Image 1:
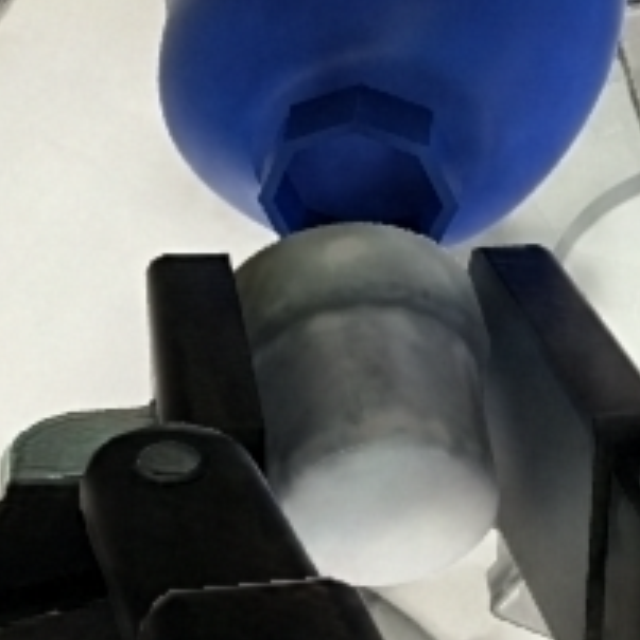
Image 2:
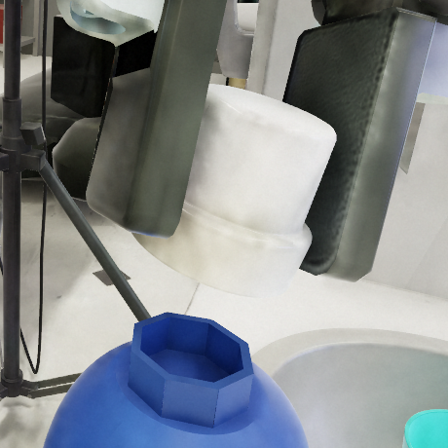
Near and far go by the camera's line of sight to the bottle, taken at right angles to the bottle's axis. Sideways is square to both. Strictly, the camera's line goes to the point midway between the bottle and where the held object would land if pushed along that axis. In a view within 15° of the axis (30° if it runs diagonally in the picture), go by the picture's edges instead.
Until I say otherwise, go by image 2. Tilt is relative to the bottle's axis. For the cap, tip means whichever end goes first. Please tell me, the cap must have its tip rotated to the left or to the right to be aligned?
To the right.
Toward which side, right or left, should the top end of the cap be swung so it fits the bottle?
left
